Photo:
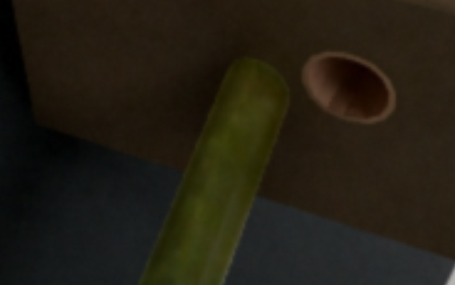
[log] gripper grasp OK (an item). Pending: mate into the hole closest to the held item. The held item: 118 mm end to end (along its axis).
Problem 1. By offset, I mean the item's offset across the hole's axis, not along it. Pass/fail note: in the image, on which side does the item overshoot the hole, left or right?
Left

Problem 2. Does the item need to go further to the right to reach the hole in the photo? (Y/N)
Y

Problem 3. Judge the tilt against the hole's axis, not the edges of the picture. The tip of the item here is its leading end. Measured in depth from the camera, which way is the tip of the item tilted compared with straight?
Away from the camera

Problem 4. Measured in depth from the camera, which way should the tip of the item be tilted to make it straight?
Toward the camera

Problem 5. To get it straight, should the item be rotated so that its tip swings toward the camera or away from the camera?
Toward the camera

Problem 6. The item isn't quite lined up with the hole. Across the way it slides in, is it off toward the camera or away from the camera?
away

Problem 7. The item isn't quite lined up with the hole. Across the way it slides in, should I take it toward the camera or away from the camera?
toward

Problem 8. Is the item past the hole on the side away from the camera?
Yes

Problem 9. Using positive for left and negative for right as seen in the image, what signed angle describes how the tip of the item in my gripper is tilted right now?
5°

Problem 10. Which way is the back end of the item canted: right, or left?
It's canted right.
